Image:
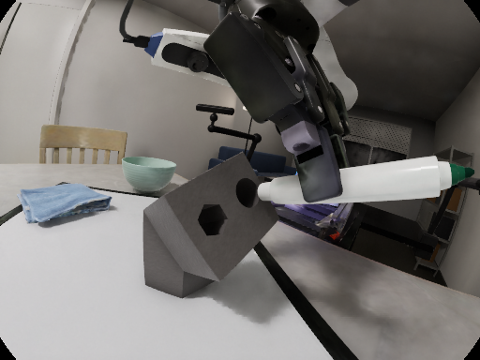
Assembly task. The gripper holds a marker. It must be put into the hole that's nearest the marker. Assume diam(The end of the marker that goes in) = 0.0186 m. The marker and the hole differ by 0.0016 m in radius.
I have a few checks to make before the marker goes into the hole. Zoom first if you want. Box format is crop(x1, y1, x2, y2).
crop(210, 140, 310, 240)
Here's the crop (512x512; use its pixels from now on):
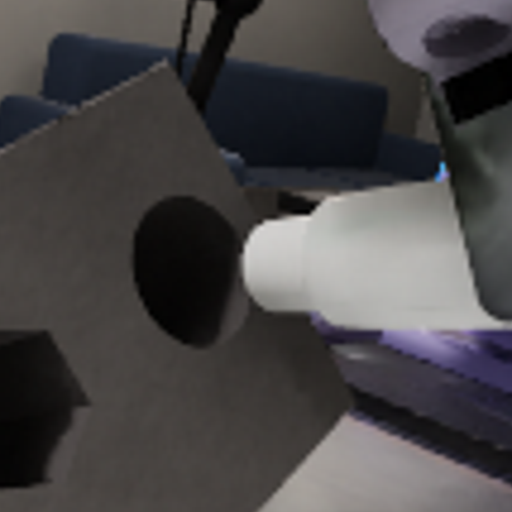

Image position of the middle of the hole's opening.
(194, 270)

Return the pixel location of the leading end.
(271, 266)

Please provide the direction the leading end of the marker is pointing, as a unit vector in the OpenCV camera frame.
[-0.63, 0.09, 0.77]

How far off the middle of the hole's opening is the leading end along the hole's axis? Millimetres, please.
3.7 mm

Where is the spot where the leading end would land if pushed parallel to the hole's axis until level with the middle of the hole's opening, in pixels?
(254, 272)

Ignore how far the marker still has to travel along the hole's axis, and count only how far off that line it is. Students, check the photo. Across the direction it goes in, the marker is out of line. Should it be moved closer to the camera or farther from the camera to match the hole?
Closer

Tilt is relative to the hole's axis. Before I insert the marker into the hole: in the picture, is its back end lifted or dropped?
Dropped

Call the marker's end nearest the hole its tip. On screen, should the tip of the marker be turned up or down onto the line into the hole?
down

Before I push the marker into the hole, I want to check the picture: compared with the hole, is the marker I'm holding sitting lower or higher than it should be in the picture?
lower
